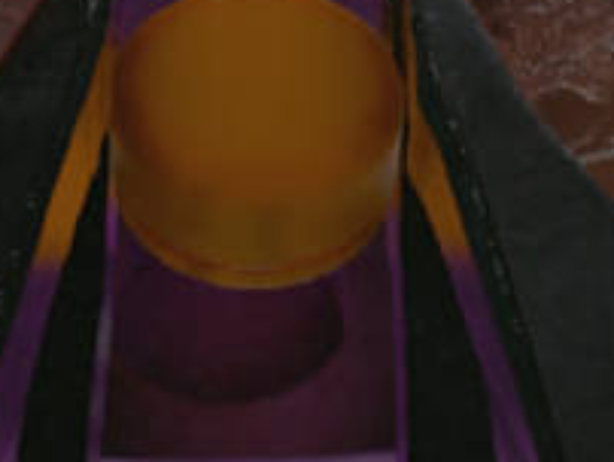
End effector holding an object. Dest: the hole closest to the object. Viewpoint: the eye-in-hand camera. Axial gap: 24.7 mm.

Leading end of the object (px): [254, 175]
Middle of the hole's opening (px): [225, 296]
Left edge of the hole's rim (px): [99, 291]
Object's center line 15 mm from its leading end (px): [256, 91]
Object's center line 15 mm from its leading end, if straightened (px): [255, 94]
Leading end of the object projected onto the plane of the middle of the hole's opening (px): [251, 275]
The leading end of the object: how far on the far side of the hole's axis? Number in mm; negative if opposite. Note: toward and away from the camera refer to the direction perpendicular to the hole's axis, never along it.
3.3
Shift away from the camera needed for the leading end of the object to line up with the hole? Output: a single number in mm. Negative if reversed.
-3.3
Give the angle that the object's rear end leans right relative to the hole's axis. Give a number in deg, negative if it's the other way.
0.2
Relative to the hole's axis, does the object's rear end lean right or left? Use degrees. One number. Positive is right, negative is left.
0.2
